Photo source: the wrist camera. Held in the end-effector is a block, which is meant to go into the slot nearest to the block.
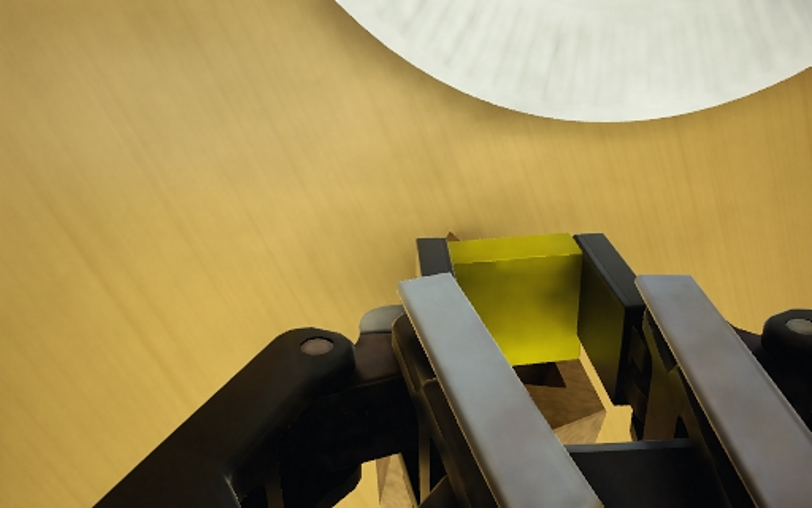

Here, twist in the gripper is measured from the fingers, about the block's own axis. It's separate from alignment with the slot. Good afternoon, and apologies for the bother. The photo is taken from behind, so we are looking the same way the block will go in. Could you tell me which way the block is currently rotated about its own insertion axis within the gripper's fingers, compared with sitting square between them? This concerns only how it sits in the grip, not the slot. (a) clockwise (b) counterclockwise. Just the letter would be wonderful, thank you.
b
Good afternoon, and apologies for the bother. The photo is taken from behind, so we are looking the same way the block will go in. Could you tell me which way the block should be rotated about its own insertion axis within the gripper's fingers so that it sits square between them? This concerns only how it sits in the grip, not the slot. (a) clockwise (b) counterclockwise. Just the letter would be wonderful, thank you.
a
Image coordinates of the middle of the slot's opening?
(496, 365)
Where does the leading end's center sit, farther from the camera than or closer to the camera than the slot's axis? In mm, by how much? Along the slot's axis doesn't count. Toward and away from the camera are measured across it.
7.9 mm closer
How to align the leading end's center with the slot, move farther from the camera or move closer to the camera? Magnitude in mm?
7.9 mm farther
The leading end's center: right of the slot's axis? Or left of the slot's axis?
Right
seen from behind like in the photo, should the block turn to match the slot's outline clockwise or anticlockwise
clockwise
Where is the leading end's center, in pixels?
(505, 353)
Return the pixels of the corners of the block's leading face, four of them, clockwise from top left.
(433, 346), (562, 333), (580, 360), (443, 374)
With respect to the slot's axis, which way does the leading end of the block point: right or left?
Right
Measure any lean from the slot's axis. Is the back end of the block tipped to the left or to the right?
left
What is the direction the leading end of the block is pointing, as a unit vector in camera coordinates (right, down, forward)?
[0.02, 0.91, 0.40]
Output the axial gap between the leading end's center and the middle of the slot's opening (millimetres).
9.0
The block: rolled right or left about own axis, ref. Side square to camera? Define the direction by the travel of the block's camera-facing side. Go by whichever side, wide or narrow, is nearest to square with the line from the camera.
Right
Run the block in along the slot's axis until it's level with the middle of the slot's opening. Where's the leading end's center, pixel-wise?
(496, 384)
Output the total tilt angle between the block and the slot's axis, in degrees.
12
